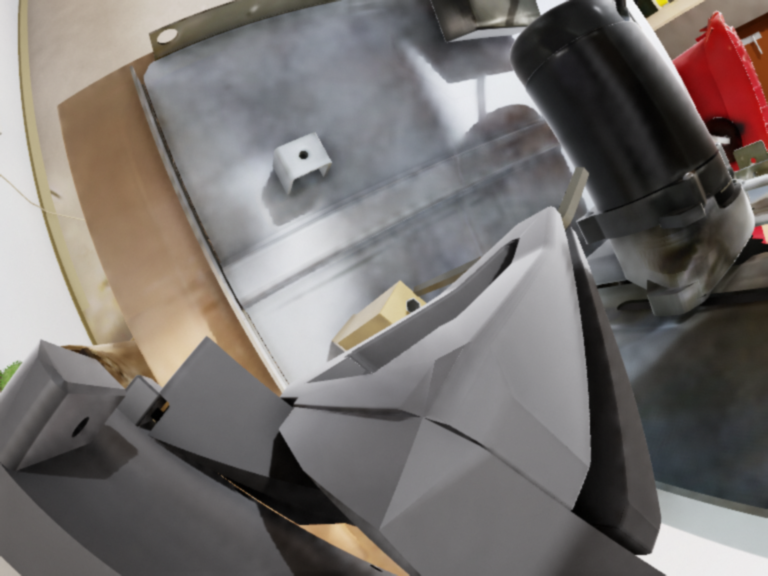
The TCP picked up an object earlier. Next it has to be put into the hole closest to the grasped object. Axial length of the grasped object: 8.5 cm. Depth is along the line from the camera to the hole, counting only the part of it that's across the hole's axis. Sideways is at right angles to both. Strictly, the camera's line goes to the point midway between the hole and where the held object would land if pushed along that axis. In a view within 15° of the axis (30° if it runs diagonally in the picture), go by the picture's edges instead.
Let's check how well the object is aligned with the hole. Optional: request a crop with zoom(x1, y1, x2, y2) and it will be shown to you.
zoom(380, 250, 480, 350)
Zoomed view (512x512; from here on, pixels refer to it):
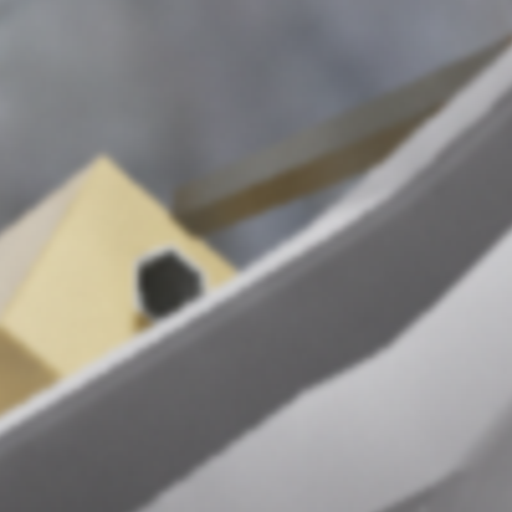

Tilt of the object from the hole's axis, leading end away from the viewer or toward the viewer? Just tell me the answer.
away
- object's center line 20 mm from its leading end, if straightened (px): (339, 110)
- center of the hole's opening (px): (171, 290)
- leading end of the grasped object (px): (195, 210)
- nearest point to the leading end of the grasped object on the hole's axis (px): (220, 257)

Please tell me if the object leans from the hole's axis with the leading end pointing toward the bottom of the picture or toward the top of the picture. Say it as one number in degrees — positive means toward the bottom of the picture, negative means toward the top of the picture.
-6

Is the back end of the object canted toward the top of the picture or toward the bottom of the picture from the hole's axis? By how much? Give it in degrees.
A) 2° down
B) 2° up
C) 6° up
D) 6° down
D
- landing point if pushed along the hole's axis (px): (147, 243)
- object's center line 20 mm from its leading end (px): (314, 158)
